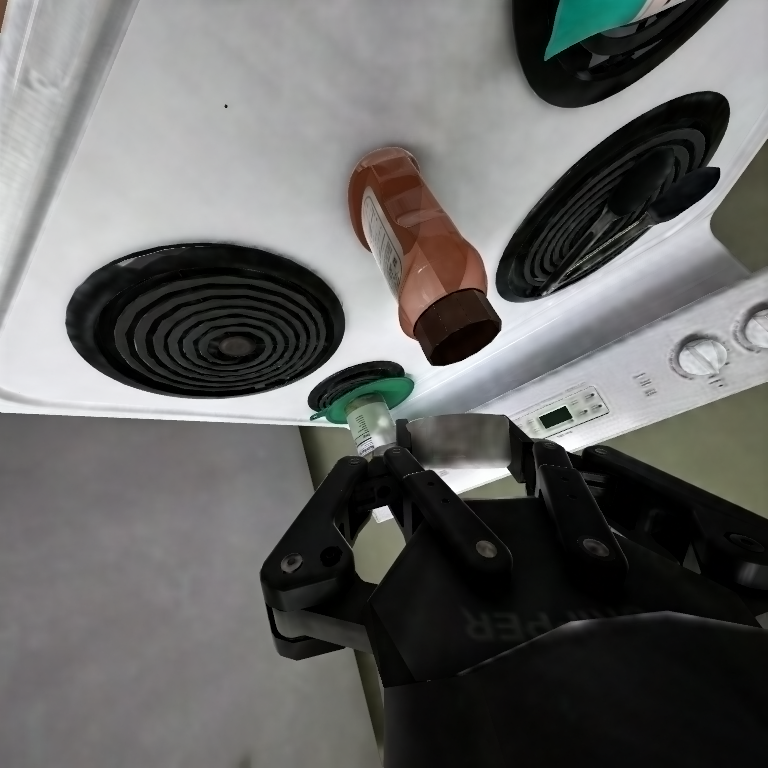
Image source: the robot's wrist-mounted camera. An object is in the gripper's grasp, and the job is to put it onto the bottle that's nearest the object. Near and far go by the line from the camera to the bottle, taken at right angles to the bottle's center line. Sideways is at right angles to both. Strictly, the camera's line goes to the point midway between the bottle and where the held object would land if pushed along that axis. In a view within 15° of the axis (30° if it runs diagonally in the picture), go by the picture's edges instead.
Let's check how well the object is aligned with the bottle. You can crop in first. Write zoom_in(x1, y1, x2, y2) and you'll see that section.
zoom_in(320, 250, 570, 500)
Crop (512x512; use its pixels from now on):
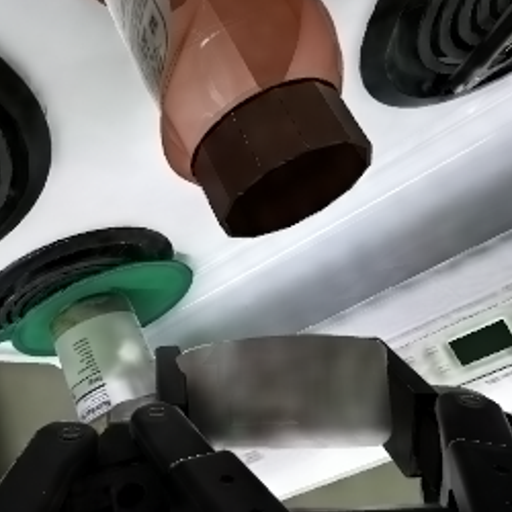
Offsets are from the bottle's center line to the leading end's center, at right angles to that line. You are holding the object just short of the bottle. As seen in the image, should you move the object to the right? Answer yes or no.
Yes
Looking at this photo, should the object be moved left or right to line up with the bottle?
It should be moved right.
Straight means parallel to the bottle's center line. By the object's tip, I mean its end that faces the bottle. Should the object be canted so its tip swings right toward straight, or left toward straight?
Left
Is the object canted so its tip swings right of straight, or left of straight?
Right
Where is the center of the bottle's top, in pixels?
[295, 194]
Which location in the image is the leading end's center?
[276, 354]
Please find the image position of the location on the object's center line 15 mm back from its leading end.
[281, 411]
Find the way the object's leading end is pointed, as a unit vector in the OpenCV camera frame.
[-0.02, -0.95, 0.31]
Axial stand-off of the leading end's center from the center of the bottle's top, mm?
41 mm
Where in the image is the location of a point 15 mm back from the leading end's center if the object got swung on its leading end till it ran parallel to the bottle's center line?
[301, 407]
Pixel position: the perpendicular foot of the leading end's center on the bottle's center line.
[364, 318]
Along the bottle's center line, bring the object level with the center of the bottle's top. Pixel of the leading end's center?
[216, 229]
